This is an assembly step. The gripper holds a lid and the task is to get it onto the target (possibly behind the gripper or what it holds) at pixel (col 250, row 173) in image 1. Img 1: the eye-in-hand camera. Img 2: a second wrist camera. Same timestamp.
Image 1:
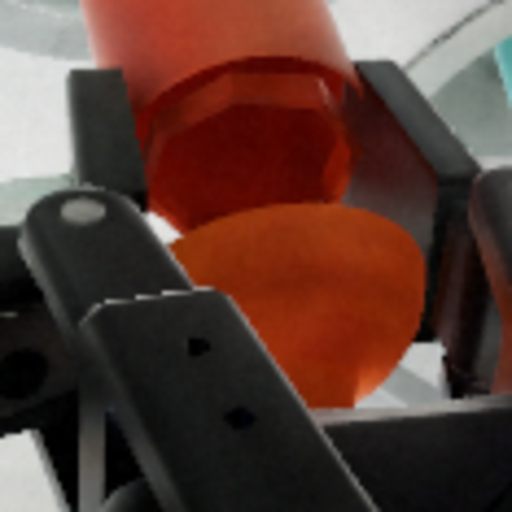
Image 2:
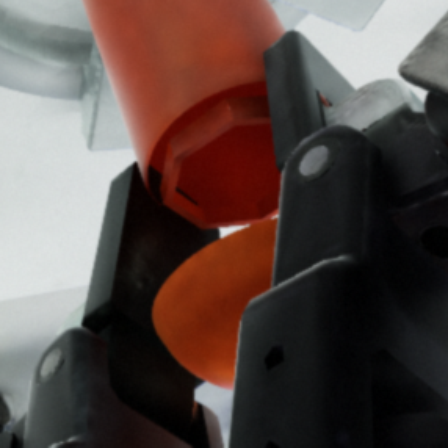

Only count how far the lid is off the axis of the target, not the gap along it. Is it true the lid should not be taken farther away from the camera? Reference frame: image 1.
No
